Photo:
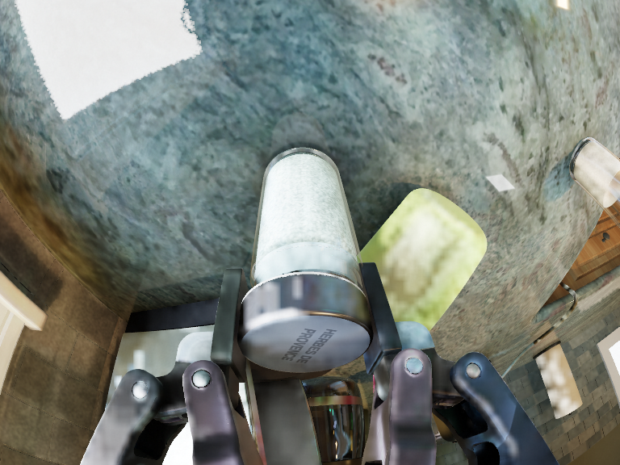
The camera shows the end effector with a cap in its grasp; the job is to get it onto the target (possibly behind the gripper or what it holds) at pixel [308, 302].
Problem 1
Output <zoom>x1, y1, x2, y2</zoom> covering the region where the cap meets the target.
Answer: <zoom>190, 200, 400, 410</zoom>
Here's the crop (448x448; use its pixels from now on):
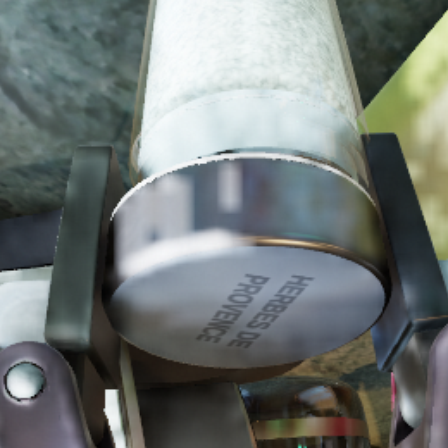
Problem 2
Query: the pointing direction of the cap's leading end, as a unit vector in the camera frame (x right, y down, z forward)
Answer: [-0.05, -0.63, 0.77]
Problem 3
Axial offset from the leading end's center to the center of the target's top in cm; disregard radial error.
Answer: 0.43 cm
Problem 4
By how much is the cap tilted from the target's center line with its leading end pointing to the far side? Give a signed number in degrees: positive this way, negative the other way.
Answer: 4
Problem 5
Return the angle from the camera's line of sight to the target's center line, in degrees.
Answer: 58°
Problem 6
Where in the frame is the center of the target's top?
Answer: (254, 218)
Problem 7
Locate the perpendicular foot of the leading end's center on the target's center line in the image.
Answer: (255, 240)
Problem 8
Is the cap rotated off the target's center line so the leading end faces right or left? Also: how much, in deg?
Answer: 0°
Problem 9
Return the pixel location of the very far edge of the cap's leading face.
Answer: (248, 302)
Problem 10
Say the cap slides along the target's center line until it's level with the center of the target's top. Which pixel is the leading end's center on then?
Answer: (242, 219)
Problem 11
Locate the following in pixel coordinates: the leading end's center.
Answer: (244, 241)
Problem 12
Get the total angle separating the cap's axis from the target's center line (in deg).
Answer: 4°
